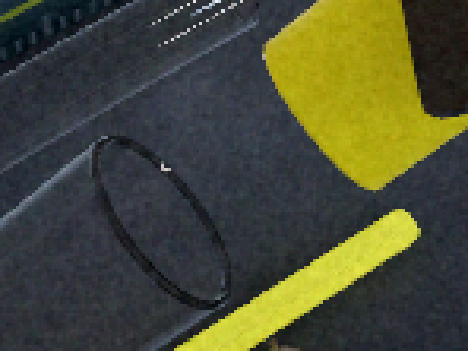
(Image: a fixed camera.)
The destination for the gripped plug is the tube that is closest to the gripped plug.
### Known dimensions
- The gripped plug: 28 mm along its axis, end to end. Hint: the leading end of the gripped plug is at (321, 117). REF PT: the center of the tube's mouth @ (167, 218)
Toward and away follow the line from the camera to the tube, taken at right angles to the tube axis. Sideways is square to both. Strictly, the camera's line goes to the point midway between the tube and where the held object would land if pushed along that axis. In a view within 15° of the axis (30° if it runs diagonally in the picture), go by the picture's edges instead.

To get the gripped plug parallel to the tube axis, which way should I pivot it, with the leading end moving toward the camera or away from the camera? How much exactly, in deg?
Toward, 0.3°
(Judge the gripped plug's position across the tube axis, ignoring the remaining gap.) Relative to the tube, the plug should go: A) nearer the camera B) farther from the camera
A
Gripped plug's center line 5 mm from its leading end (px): (365, 83)
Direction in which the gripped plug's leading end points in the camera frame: [-0.70, 0.51, 0.51]
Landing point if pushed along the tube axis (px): (181, 218)
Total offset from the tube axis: 2.9 mm
